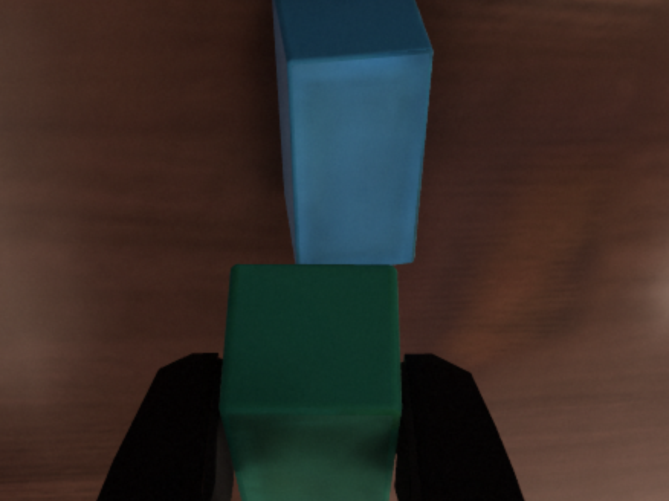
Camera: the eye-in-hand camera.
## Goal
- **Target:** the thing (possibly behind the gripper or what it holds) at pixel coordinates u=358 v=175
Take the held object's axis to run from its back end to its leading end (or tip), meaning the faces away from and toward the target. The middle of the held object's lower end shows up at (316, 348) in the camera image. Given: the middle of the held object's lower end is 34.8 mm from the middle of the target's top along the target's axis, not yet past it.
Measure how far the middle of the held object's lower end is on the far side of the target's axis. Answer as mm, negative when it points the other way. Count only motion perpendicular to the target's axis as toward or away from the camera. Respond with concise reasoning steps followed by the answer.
Leading end at (316, 348), target at (358, 175)
Gap along the axis ≈ 34.8 mm
Pushed straight on, it lands at (294, 226)
Its miss has a component of 36.2 px to the far side
Scale that way ≈ 3.34 px/mm
Offset = 36.2 / 3.34 = 10.8 mm
=> 10.8
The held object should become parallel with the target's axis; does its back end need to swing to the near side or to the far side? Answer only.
Near side
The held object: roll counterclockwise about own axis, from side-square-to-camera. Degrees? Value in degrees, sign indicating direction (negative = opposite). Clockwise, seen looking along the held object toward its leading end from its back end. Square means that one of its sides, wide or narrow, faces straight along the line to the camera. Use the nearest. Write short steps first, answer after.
Across its leading end, its midline runs from (244, 348) to (389, 348)
Square to the camera, that would run from (243, 347) to (388, 349)
So it's rolled about 1° counterclockwise
=> 1
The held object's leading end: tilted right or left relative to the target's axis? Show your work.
Leading end at (316, 348)
20 mm back along its center line: (315, 439)
If it were straight, that would be at (331, 431)
The difference has a component of 18.3 px left
At about 5.3 px/mm, that's 18.3 / 5.3 = 3.5 mm
Its back end leans asin(3.5 / 20) = 10° that way, so its leading end points right
=> Right
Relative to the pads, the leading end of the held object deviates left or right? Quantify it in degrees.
Right, 1°
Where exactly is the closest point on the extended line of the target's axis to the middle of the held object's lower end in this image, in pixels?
(388, 297)
